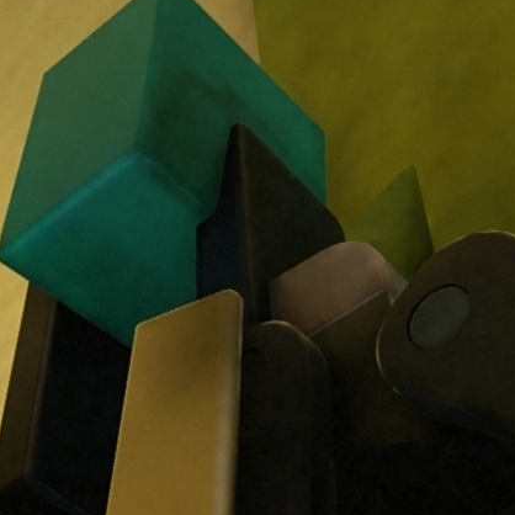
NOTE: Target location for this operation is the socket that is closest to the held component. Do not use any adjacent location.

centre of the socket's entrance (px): (378, 298)
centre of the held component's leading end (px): (265, 256)
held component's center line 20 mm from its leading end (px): (163, 173)
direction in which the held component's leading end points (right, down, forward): [0.62, 0.55, 0.56]
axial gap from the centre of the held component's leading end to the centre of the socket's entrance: 23.9 mm
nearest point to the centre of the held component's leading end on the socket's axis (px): (256, 249)
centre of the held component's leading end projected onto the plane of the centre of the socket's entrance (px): (389, 305)
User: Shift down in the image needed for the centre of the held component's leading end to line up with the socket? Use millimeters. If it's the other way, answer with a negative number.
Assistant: -0.4
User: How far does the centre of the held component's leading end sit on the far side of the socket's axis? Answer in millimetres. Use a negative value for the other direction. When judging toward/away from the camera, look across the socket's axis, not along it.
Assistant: -2.7
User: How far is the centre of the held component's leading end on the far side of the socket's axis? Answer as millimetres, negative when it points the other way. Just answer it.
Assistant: -2.7
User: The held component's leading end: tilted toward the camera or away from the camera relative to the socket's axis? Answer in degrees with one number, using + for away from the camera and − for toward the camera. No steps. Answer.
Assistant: 2
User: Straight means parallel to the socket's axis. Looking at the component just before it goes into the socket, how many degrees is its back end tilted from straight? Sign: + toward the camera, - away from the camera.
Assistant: +2°
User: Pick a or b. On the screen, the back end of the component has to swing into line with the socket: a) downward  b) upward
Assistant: a
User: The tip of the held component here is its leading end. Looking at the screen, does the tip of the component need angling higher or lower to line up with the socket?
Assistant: Higher
